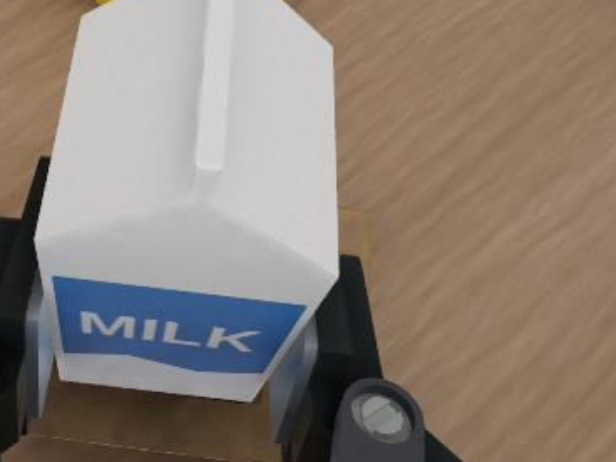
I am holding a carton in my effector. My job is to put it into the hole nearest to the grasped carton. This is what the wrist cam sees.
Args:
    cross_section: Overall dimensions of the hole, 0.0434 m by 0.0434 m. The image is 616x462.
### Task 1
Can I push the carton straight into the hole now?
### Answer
Not yet. Tilt the carton's rear end 2 degrees left and 9 degrees down in the image, pivoting on its bottom. Shift the carton 4.8 mm right and 2.0 mm up in the image. Then push it straight in.
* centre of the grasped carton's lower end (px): (165, 298)
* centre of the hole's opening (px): (182, 303)
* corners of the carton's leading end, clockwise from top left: (89, 206), (258, 227), (252, 403), (58, 381)
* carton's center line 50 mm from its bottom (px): (185, 200)
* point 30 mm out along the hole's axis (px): (189, 278)
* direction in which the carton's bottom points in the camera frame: [-0.08, 0.54, 0.84]

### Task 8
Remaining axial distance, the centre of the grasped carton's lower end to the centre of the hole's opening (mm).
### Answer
Unclear when looking along the axis: roughly 1 to 22 mm. A side view would settle it.
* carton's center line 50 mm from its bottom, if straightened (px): (174, 244)
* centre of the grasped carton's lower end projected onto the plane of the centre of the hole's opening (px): (163, 311)
